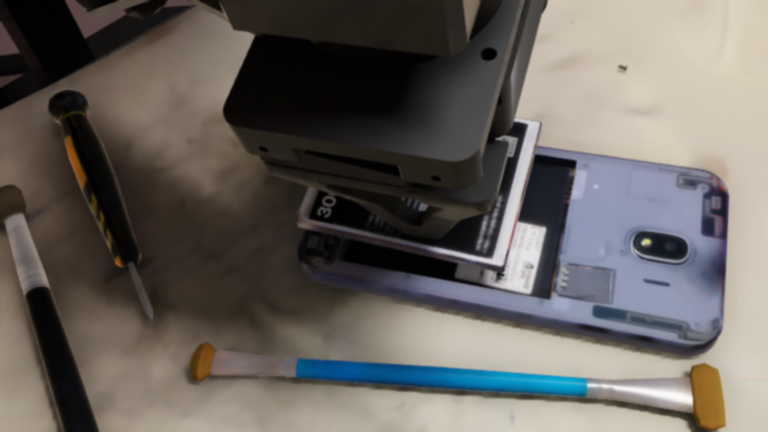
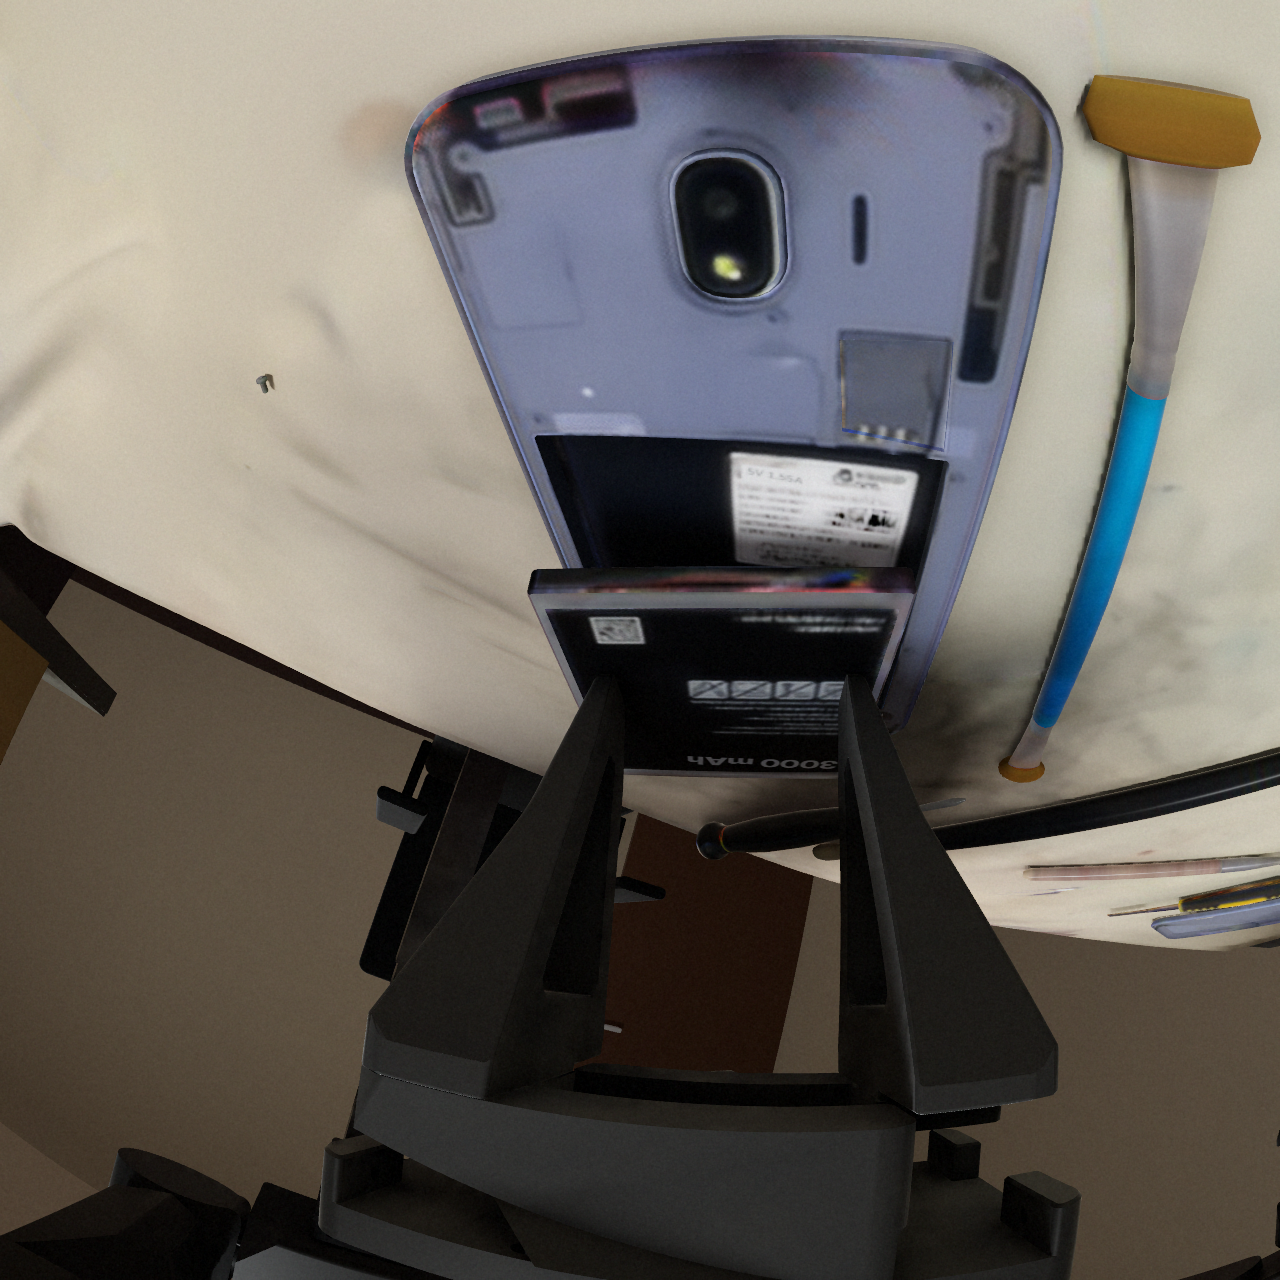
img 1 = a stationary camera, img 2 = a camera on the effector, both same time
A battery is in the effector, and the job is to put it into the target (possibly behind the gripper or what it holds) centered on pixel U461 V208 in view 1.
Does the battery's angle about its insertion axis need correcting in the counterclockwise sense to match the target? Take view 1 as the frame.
Yes.
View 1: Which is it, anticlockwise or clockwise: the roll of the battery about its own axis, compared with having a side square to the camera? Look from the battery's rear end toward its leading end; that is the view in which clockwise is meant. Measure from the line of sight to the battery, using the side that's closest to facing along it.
clockwise
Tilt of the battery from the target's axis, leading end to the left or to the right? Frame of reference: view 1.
right
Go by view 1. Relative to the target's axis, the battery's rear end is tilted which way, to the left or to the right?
left
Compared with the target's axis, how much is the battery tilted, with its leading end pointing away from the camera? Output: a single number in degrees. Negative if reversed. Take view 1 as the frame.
9
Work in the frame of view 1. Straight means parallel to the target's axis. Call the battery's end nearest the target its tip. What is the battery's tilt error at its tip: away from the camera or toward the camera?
The tip is off by 9° away from the camera.
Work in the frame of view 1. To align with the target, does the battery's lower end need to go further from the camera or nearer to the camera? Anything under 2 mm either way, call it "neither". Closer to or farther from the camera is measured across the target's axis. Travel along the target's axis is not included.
nearer
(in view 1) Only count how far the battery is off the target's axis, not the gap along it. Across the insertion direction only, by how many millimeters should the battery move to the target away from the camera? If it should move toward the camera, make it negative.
-7.1 mm
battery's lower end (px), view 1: (420, 177)
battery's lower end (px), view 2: (725, 687)
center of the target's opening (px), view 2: (744, 596)
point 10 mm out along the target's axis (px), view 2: (736, 639)
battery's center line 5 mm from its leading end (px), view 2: (725, 708)
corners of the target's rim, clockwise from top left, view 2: (531, 433), (953, 460), (883, 710), (623, 675)
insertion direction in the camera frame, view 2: [0.25, -0.83, 0.49]
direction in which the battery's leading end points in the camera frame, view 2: [0.09, -0.84, 0.54]
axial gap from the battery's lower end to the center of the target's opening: 1.19 cm
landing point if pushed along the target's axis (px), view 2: (735, 639)
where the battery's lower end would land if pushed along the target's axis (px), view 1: (422, 196)
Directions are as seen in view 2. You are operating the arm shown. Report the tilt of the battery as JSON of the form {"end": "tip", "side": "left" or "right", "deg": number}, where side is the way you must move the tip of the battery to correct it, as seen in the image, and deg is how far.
{"end": "tip", "side": "right", "deg": 9}
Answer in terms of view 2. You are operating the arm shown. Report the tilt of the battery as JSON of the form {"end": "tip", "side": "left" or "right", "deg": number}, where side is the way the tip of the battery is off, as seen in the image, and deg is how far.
{"end": "tip", "side": "left", "deg": 9}
